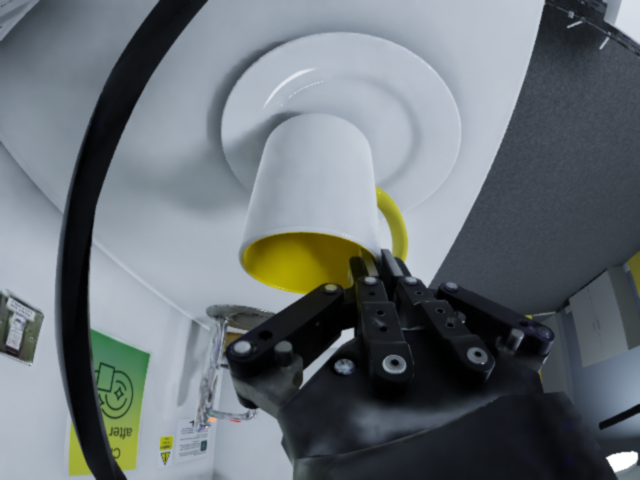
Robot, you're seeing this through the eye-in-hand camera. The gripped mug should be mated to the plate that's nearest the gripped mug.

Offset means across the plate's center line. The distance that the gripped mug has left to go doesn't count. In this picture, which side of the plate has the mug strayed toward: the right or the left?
It has strayed toward the left.
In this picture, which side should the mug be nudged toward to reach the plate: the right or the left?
It should be nudged toward the right.
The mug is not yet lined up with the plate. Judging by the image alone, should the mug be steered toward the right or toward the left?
Toward the right
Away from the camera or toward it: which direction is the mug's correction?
Toward the camera.
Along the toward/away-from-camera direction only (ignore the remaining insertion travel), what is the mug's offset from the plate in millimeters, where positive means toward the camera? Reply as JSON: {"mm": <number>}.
{"mm": -2.8}
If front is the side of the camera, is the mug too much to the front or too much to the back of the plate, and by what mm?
Too much to the back, 2.8 mm.
